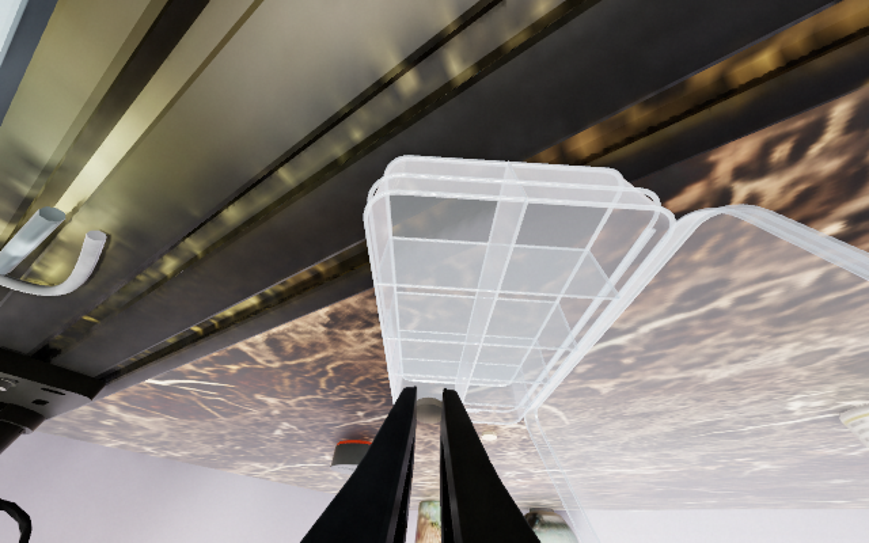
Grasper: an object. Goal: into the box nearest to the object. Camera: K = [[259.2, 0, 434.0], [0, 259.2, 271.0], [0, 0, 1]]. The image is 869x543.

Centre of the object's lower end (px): (429, 404)
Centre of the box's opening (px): (431, 360)
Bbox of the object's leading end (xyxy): [413, 394, 445, 413]
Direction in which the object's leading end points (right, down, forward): [0.05, -0.51, 0.86]
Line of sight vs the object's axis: 58 degrees
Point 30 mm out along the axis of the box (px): (425, 465)
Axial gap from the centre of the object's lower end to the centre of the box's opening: 8.5 mm
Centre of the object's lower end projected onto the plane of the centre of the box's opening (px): (430, 381)
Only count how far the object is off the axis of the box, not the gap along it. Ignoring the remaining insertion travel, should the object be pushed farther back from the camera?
No.
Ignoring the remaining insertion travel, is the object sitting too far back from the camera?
Yes.
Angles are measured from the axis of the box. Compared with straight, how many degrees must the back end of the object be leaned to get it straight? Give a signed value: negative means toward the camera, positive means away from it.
+12°
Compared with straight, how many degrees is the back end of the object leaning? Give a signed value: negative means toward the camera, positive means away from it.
-12°
